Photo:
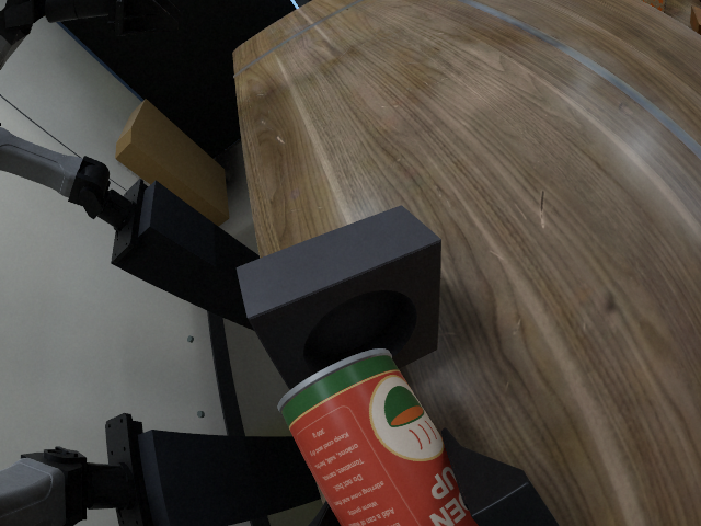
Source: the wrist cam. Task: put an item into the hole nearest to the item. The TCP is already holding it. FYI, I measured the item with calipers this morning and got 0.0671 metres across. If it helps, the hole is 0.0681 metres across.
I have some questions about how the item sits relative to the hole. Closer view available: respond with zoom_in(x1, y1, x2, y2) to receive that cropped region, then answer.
zoom_in(130, 186, 470, 526)
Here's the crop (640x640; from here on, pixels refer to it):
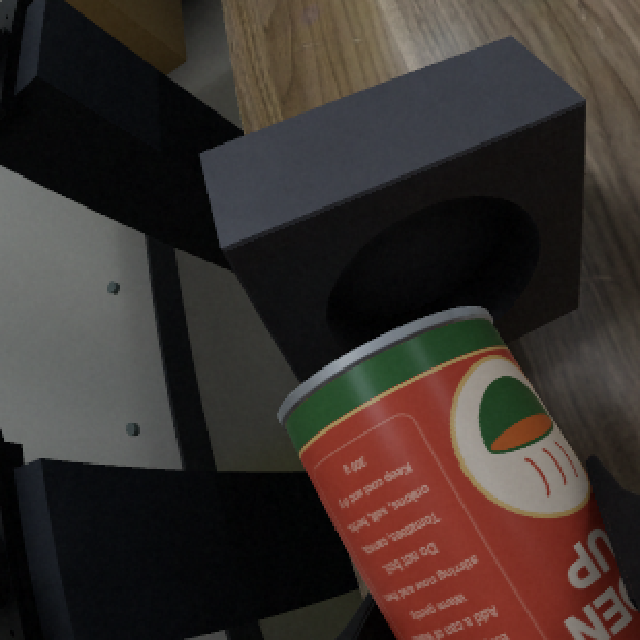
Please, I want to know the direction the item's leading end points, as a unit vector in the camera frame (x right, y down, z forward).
[-0.47, -0.73, 0.50]
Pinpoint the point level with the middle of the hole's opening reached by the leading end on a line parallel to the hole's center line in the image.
[370, 336]
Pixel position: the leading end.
[385, 370]
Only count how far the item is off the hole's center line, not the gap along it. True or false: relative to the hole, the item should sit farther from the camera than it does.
False
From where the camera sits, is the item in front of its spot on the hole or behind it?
behind
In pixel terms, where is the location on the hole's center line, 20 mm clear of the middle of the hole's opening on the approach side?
[468, 339]
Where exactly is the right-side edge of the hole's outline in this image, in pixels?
[539, 235]
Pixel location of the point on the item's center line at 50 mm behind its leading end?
[472, 523]
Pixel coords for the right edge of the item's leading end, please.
[488, 313]
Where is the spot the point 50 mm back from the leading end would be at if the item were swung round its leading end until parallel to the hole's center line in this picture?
[460, 521]
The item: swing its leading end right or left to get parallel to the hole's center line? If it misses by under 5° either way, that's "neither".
neither
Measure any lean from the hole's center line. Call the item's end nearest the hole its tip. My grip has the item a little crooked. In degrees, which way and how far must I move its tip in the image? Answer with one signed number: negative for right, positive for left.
-2°
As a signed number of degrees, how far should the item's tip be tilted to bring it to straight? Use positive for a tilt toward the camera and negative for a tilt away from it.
-18°
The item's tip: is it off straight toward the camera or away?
Toward, by 18°.
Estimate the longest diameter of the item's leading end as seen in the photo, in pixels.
236 px
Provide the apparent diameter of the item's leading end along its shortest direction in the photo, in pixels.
58 px
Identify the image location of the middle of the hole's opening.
[438, 289]
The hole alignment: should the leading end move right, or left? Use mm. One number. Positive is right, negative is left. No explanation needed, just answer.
24.4
